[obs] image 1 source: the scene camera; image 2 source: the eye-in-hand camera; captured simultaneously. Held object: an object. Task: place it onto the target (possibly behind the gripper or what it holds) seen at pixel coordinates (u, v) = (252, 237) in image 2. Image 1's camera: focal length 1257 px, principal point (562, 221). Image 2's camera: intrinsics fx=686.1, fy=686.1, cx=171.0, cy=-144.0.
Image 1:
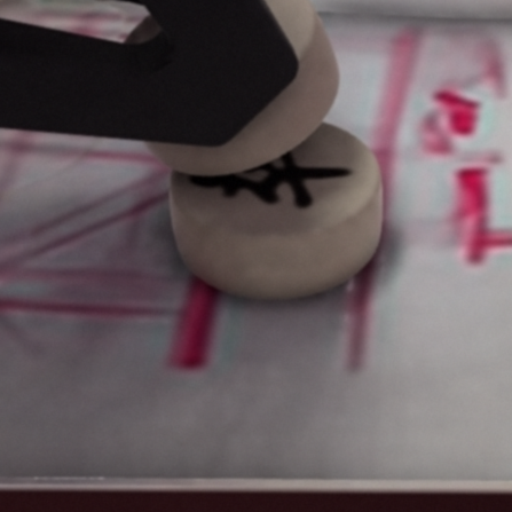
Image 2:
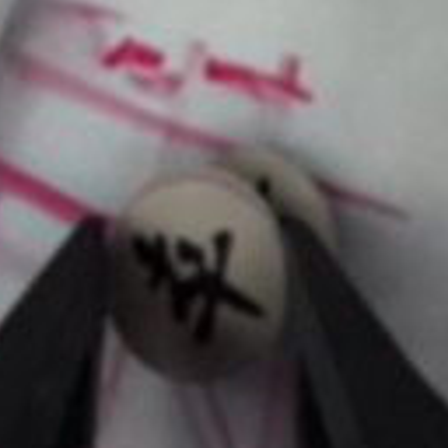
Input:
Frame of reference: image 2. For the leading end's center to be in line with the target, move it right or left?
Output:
Right
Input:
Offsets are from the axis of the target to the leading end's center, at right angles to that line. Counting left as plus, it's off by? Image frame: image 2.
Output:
8.8 mm
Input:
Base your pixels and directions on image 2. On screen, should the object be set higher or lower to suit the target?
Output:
higher
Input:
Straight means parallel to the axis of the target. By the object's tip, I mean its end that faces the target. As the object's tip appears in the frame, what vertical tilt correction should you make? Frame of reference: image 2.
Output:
Tip tilted down
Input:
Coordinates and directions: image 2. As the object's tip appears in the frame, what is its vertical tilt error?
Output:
Tip tilted up
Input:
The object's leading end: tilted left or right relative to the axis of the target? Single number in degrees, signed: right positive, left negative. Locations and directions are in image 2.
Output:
-3
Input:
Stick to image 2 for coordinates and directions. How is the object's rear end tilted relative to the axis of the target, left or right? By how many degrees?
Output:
3° right
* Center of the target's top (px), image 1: (276, 171)
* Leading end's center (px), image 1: (243, 103)
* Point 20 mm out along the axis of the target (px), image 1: (268, 34)
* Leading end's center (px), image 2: (196, 253)
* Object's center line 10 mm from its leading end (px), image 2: (195, 280)
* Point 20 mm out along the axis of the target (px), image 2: (252, 237)
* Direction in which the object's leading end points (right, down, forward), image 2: [0.04, 0.19, 0.98]
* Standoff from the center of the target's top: 4.9 mm
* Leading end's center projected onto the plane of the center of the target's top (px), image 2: (198, 253)
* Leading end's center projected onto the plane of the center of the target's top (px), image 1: (245, 134)
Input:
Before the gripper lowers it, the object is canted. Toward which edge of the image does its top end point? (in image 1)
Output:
Left
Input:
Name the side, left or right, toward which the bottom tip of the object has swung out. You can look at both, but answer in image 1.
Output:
right
